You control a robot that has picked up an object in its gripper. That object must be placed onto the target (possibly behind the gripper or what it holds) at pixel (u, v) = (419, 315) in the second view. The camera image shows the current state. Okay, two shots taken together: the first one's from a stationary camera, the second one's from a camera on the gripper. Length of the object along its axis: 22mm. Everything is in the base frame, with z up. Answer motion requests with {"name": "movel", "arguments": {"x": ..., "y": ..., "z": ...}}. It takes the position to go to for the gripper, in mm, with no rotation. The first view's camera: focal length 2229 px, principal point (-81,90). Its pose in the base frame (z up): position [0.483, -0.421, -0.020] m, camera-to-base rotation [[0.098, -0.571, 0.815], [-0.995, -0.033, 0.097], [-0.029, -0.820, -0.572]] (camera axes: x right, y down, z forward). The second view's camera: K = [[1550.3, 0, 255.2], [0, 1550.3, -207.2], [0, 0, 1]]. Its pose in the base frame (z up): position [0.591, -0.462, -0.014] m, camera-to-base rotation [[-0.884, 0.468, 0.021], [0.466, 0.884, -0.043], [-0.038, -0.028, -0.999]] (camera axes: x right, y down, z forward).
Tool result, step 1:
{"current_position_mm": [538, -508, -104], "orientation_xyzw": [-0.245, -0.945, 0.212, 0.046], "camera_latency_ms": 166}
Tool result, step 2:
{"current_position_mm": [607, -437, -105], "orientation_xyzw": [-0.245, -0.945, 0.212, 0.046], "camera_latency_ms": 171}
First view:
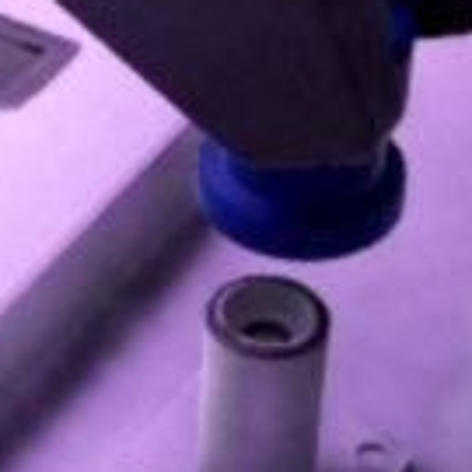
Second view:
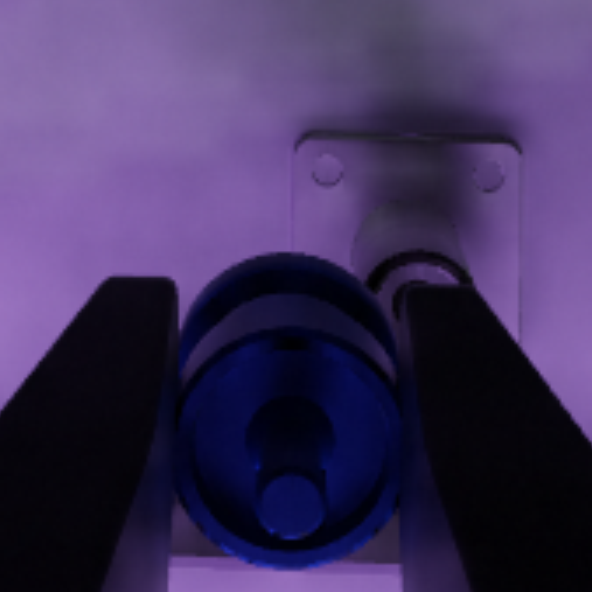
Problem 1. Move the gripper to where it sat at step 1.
{"name": "movel", "arguments": {"x": 538, "y": -508, "z": -104}}
